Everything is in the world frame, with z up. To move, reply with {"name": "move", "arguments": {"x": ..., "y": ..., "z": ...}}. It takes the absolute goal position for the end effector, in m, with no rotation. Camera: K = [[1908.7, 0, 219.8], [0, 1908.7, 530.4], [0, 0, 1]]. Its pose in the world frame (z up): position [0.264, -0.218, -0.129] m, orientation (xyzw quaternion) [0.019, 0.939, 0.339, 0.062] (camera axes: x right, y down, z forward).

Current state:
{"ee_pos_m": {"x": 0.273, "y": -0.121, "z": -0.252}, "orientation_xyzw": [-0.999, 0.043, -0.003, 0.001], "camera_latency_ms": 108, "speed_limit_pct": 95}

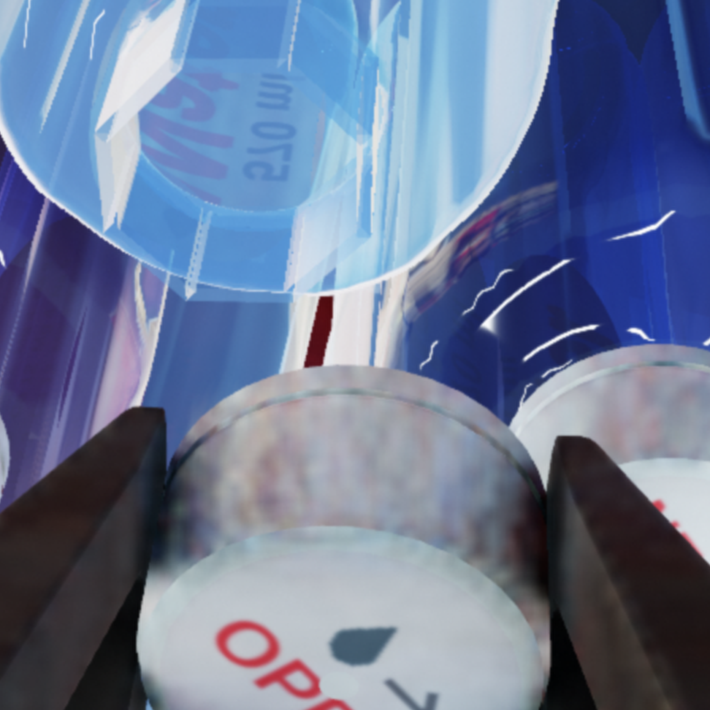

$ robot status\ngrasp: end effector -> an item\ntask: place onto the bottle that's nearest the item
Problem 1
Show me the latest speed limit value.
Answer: 95%
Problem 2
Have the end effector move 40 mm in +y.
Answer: {"name": "move", "arguments": {"x": 0.273, "y": -0.081, "z": -0.252}}
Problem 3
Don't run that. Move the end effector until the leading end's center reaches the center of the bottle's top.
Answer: {"name": "move", "arguments": {"x": 0.285, "y": -0.136, "z": -0.281}}
